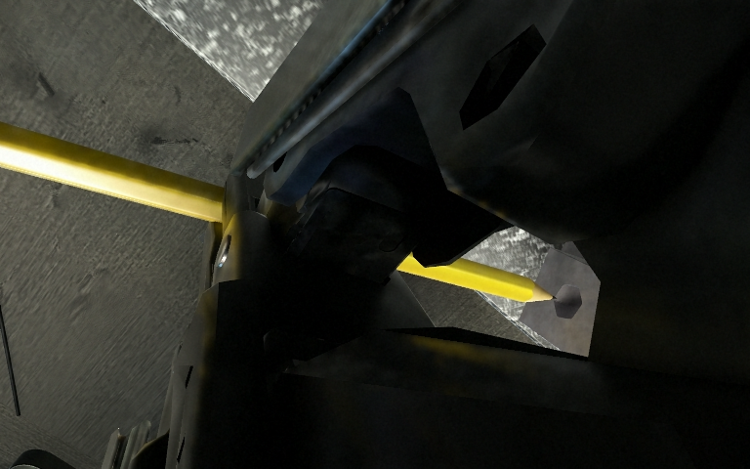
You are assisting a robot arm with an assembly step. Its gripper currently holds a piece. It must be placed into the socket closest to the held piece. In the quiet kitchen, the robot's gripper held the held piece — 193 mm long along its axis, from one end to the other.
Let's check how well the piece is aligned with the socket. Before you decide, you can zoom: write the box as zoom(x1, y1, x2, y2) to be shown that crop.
zoom(460, 240, 620, 400)
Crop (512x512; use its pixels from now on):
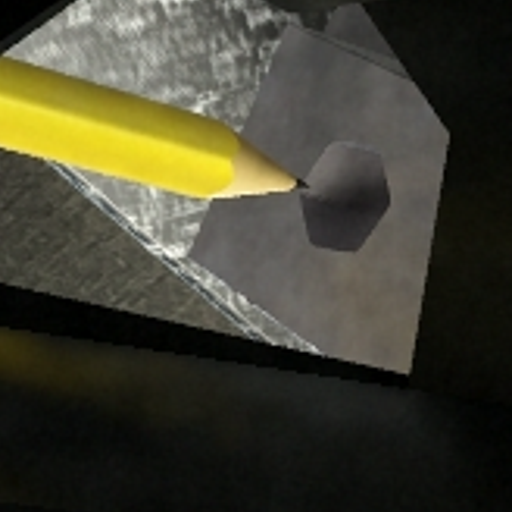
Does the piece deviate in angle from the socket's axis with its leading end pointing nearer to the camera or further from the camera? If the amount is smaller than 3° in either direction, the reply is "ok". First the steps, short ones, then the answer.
If it were straight, the piece would be seen about 46° from end-on
It's seen about 40° from end-on
Its back end leans 46 - 40 = 6° nearer to the camera, so its leading end points further from the camera
Answer: Further
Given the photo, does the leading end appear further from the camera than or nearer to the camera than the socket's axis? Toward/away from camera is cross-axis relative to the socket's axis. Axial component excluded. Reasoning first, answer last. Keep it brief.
Leading end at x=309, y=187, socket at x=343, y=196
Gap along the axis ≈ 1.6 mm
Pushed straight in, it lands at x=321, y=191
Its miss has a component of 23.2 px further from the camera
Scale that way ≈ 7.51 px/mm
Offset = 23.2 / 7.51 = 3.1 mm
Answer: Further
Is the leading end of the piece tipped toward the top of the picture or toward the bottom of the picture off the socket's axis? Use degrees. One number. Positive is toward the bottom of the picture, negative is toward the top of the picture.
-1
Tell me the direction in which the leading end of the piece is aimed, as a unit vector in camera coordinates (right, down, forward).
[0.82, 0.24, 0.52]
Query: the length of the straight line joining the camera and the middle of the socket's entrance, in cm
18.2 cm
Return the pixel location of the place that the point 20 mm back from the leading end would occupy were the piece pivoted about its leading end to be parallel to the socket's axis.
x=153, y=139
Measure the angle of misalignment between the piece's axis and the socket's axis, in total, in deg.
7
